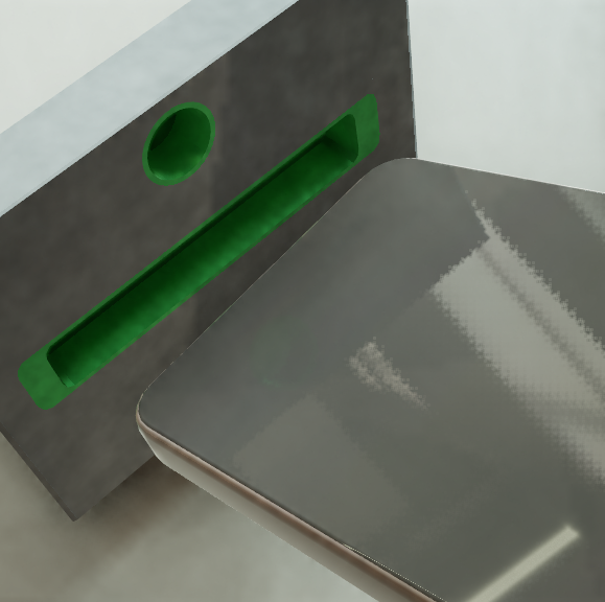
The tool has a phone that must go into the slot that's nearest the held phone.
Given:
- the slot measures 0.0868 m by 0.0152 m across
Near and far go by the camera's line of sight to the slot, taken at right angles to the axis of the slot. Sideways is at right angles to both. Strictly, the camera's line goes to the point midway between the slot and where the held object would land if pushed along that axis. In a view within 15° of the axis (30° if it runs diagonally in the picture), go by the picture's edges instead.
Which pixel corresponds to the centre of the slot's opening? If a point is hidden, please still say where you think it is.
(213, 247)

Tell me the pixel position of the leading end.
(270, 291)

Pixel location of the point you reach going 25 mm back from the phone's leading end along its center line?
(361, 325)

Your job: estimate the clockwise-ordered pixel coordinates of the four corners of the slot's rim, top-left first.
(42, 352), (353, 109), (359, 157), (67, 391)

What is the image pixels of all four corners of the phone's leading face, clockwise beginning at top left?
(129, 398), (374, 159), (389, 202), (155, 437)

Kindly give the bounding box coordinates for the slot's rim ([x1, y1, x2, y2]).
[42, 109, 359, 391]

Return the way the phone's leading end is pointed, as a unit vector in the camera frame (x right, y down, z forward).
[-0.63, -0.26, 0.74]

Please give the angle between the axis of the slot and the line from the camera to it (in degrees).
53

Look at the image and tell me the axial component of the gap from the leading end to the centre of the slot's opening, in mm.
18.4

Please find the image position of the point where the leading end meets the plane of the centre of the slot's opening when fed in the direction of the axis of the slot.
(214, 247)

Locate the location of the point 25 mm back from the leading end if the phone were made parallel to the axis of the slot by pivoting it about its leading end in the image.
(356, 361)

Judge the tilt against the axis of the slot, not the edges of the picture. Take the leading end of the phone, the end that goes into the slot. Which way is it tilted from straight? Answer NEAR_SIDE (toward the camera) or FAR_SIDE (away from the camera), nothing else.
FAR_SIDE

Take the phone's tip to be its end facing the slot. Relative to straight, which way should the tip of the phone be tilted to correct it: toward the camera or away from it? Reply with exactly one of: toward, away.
toward

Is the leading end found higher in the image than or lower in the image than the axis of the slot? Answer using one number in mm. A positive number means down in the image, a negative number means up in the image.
-0.2

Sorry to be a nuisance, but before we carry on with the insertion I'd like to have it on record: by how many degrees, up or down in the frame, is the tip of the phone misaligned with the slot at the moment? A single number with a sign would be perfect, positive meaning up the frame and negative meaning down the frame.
-13°

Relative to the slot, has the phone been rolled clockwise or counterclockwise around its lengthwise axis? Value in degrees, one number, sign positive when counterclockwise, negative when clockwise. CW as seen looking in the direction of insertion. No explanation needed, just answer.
-1
